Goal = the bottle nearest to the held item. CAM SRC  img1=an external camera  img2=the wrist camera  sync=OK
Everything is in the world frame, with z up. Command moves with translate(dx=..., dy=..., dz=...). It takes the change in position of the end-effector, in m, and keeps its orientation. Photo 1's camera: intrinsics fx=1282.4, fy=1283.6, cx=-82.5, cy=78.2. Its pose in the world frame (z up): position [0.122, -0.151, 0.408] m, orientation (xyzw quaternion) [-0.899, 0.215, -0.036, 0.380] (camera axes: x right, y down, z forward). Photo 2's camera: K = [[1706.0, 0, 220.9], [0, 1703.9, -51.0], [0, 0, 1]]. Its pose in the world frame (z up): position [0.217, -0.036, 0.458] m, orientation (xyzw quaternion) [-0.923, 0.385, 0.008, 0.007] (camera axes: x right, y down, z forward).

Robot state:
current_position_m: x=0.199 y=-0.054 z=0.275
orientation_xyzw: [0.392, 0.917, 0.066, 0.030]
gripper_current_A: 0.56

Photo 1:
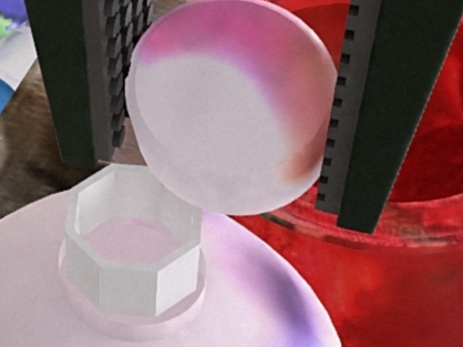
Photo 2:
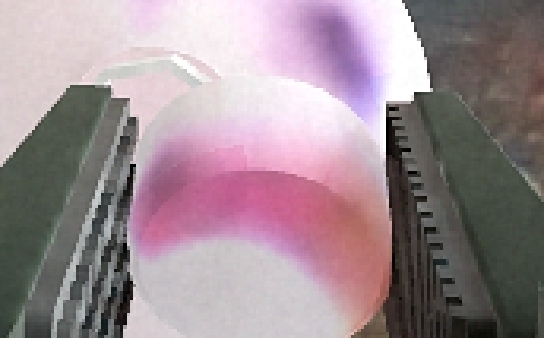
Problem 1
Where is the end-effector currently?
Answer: x=0.199 y=-0.054 z=0.275
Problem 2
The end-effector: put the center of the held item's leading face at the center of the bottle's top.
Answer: translate(dx=-0.009, dy=0.010, dz=-0.027)
